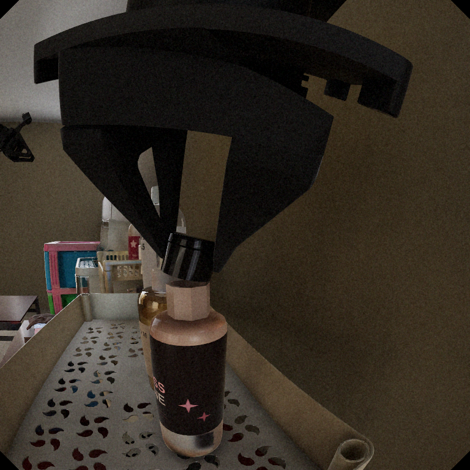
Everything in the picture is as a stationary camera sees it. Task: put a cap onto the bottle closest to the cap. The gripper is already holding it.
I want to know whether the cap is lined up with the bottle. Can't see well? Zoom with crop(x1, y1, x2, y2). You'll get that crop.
crop(130, 220, 230, 320)
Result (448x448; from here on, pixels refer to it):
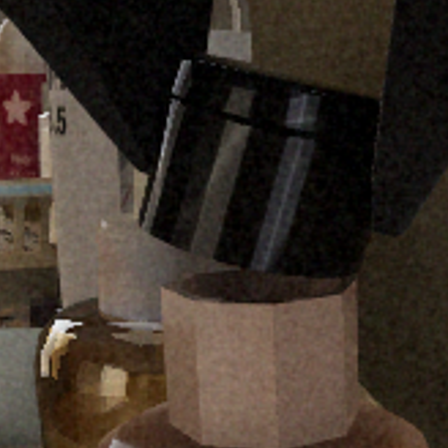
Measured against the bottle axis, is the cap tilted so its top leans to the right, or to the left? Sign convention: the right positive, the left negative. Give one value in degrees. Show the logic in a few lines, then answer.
Leading end at [251, 241]
10 mm back along its center line: [269, 156]
If it were straight, that would be at [250, 154]
The difference has a component of 18.8 px to the right
At about 8.82 px/mm, that's 18.8 / 8.82 = 2.1 mm
Its top leans asin(2.1 / 10) = 12° that way, so its leading end points to the left
Final answer: 12
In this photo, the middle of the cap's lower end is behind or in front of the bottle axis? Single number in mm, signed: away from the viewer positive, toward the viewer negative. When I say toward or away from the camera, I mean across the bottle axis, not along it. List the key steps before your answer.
Leading end at [251, 241], bottle at [259, 282]
Gap along the axis ≈ 3.9 mm
Pushed straight on, it lands at [252, 274]
Its miss has a component of 7.3 px away from the viewer
Scale that way ≈ 1.83 px/mm
Offset = 7.3 / 1.83 = 4.0 mm
Final answer: 4.0
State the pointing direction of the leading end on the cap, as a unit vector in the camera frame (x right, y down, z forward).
[-0.22, 0.98, -0.01]
